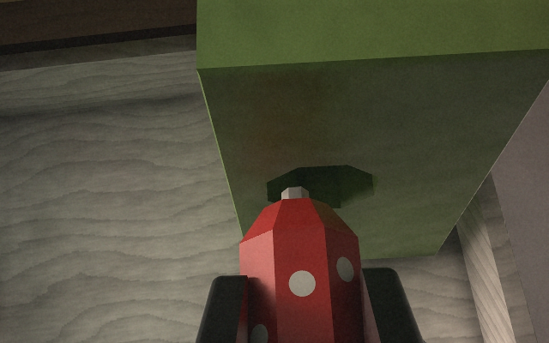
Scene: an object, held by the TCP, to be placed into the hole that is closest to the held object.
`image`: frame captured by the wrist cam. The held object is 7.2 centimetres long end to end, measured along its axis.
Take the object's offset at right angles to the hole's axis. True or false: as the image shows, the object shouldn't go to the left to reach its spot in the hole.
True
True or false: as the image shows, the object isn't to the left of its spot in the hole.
False
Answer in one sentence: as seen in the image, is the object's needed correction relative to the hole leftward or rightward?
Its needed correction is rightward.
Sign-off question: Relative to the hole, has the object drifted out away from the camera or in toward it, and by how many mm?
In toward the camera, 3.3 mm
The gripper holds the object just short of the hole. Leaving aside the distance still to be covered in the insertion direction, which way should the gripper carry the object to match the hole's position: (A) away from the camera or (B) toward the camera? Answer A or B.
A
